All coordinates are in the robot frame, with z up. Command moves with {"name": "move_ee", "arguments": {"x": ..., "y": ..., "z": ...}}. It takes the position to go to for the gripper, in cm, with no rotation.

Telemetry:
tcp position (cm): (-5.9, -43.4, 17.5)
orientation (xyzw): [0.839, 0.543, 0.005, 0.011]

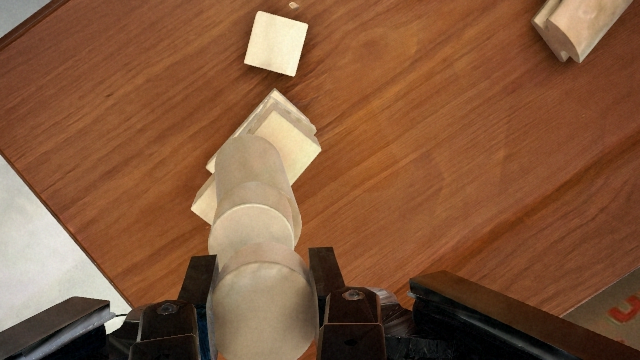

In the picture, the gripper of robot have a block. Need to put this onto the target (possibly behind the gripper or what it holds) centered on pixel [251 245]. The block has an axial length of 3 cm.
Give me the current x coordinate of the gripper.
-5.9 cm
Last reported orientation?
[0.839, 0.543, 0.005, 0.011]
